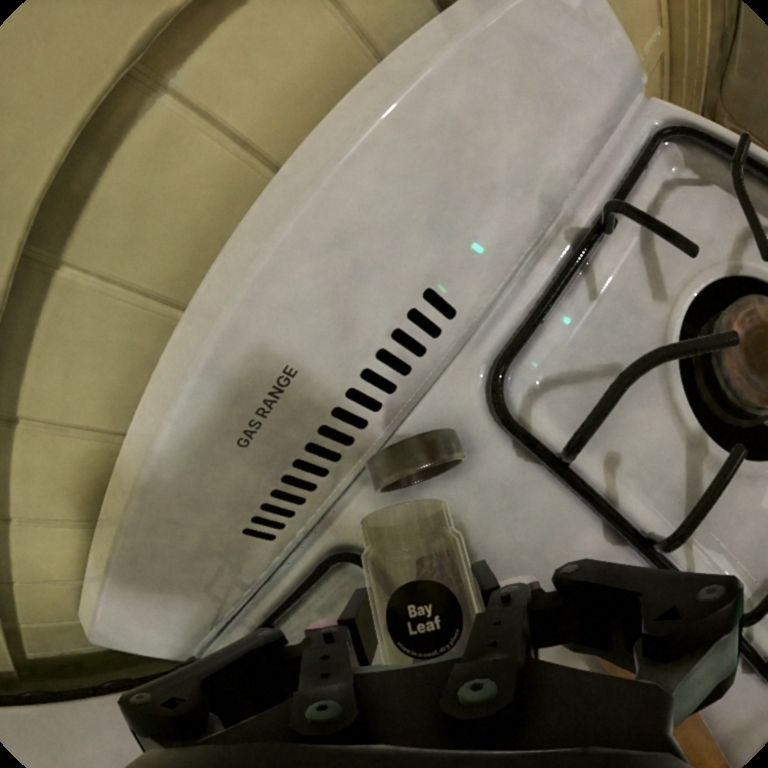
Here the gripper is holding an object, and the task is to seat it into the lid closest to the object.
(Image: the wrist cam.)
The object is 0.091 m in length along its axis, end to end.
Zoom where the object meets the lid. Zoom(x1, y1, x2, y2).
zoom(220, 430, 490, 700)
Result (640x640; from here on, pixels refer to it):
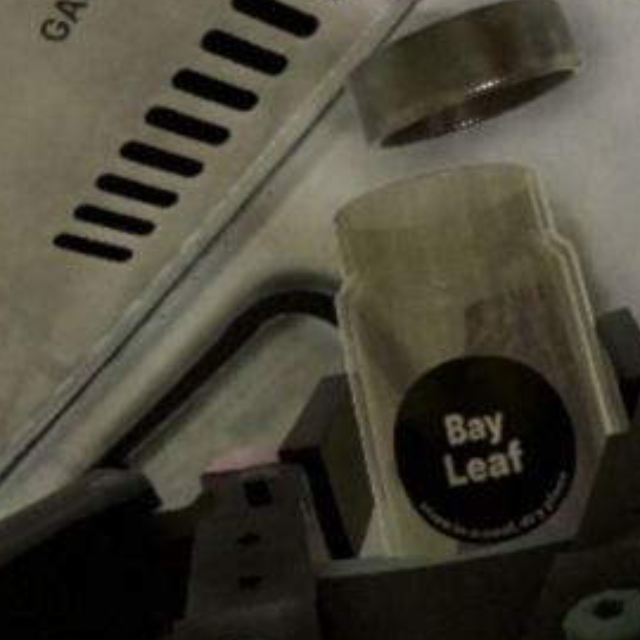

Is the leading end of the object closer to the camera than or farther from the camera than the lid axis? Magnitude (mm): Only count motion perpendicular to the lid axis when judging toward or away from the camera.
Can't tell exactly from this view: probably between 12 mm closer and 3 mm farther. I'd look again from closer, or from another side.

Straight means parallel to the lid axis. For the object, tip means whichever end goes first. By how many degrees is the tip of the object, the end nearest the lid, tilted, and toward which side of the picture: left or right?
6° to the right

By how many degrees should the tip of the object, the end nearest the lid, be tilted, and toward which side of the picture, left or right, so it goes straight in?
6° to the left

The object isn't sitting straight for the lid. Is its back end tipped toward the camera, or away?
Toward

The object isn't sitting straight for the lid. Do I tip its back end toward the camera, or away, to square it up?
Away

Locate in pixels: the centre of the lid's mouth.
(477, 110)

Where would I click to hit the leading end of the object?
(436, 200)

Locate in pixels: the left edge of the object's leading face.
(334, 224)

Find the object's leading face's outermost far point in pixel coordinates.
(445, 221)

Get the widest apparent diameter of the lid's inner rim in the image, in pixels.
207 px

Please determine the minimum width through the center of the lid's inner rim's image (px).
26 px

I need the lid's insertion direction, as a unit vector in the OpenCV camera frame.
[-0.33, -0.86, 0.39]

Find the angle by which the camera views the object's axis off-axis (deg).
76°

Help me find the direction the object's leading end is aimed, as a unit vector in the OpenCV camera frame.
[-0.20, -0.79, 0.58]

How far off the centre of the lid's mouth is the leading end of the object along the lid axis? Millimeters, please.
13 mm

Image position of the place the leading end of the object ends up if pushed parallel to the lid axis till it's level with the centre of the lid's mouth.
(411, 132)

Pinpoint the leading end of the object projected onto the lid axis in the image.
(502, 176)

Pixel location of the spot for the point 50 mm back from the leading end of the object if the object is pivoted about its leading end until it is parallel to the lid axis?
(529, 450)
